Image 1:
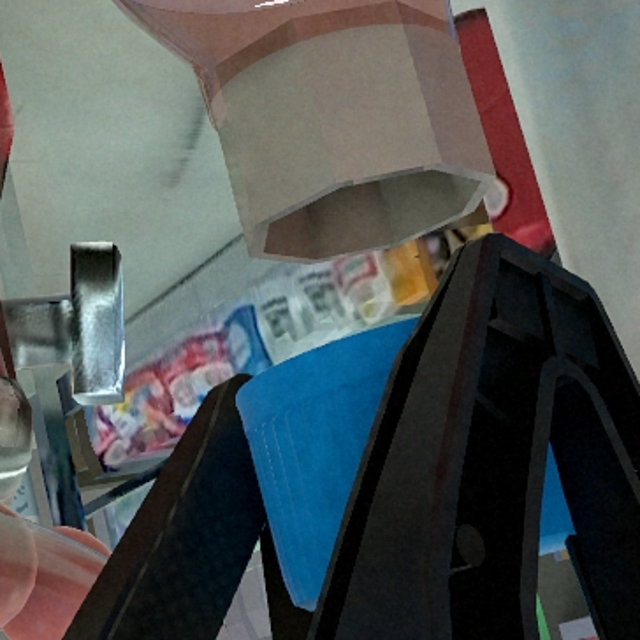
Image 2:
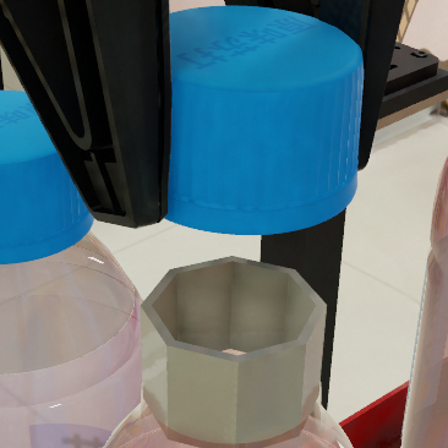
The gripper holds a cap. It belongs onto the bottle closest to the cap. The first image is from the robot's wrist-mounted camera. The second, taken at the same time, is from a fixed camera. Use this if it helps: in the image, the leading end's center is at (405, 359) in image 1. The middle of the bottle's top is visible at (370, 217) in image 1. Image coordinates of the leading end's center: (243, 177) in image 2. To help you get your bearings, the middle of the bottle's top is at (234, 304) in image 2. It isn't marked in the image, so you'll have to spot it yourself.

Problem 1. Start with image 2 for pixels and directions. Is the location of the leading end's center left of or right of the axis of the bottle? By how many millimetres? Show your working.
Leading end at (243, 177), bottle at (234, 304)
Gap along the axis ≈ 16.0 mm
Pushed straight on, it lands at (240, 274)
Its miss has a component of 4.5 px right
Scale that way ≈ 7.07 px/mm
Offset = 4.5 / 7.07 = 0.6 mm
Answer: right, 0.6 mm
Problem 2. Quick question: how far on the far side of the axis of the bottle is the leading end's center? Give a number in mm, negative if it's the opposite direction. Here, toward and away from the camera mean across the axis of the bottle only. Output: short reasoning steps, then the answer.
Image 2: leading end at (243, 177), bottle at (234, 304)
Image 1: leading end at (405, 359), bottle at (370, 217)
Let g be the gap along the axis, d the offset away from image 2's camera, and s the offset to the right in image 2
s ≈ 0.6 mm
In image 2 it looks 17.6 mm out along the axis: 0.82 g + 0.57 d = 17.6
In image 1 it looks 13.0 mm out along the axis: 0.96 g - 0.29 d - 0.03 s = 13.0
Solving: g = 16.0 mm, d = 7.9 mm
Answer: 7.9
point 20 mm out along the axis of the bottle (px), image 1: (423, 412)
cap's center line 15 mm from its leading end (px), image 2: (246, 74)
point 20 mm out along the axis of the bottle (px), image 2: (238, 177)
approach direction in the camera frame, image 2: [-0.09, 0.84, 0.53]
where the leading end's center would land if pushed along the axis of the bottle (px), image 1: (361, 194)
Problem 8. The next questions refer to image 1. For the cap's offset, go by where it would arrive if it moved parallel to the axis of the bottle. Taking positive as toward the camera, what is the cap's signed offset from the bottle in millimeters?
+7.7 mm
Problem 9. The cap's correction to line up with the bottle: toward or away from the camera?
Away
